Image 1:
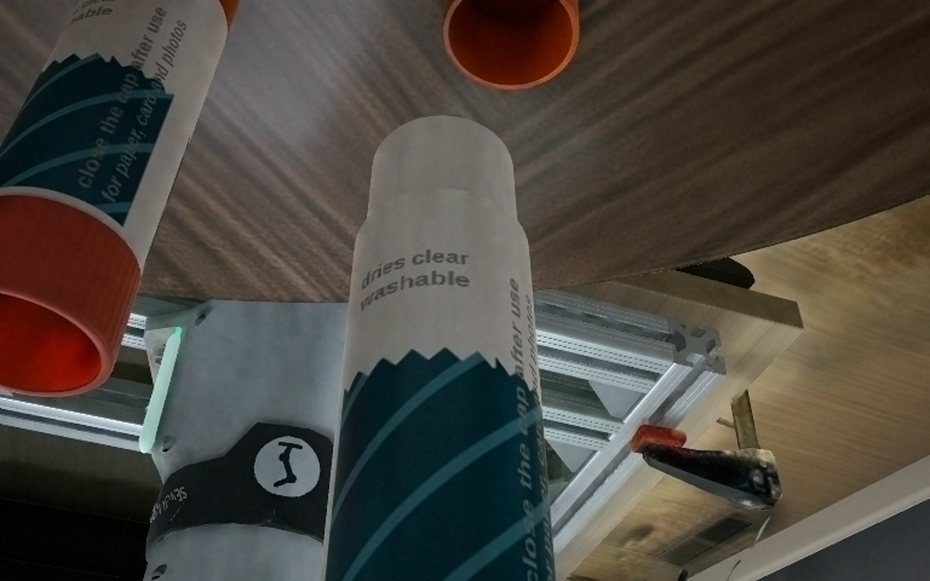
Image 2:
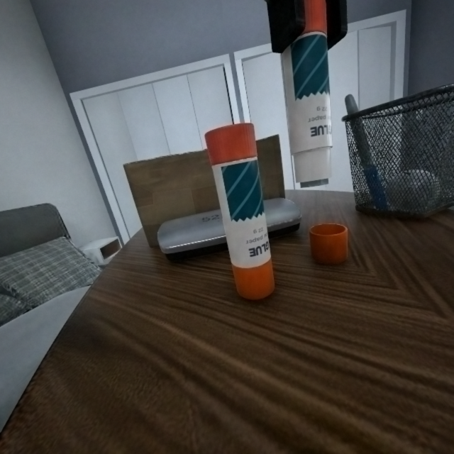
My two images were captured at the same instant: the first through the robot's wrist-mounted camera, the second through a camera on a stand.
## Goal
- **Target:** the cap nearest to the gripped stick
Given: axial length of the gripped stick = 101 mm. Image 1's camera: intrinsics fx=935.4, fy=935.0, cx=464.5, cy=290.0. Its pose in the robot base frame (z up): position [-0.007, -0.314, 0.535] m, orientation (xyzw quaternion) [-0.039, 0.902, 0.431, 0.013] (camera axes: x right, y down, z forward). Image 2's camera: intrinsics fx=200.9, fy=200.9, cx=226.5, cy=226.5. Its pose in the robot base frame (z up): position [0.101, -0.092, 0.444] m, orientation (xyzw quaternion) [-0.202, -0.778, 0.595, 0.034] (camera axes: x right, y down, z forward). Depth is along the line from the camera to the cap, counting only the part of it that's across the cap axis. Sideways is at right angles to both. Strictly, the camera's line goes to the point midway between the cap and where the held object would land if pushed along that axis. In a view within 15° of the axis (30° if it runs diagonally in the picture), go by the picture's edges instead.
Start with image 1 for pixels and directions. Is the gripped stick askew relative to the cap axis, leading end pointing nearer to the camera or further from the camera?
Further
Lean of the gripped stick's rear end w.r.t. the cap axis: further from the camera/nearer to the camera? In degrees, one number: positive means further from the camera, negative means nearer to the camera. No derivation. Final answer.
-5
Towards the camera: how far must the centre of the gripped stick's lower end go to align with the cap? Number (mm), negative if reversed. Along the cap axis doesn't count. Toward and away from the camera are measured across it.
0.0
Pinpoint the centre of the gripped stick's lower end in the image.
[443, 158]
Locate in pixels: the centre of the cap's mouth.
[510, 35]
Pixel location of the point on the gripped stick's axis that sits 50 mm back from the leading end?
[440, 397]
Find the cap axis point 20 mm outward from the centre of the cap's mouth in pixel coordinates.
[507, 103]
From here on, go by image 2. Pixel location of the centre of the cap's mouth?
[327, 229]
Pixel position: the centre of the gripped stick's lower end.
[313, 185]
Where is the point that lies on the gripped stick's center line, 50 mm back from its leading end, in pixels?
[307, 108]
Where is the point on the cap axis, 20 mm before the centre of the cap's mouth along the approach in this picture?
[326, 203]
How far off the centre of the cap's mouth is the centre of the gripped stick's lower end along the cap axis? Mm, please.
35.6 mm
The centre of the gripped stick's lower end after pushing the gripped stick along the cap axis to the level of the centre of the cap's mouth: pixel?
[316, 232]
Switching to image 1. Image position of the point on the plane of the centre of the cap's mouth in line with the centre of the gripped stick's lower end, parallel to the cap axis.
[456, 31]
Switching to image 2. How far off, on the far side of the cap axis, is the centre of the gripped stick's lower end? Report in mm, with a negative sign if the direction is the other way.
-7.3
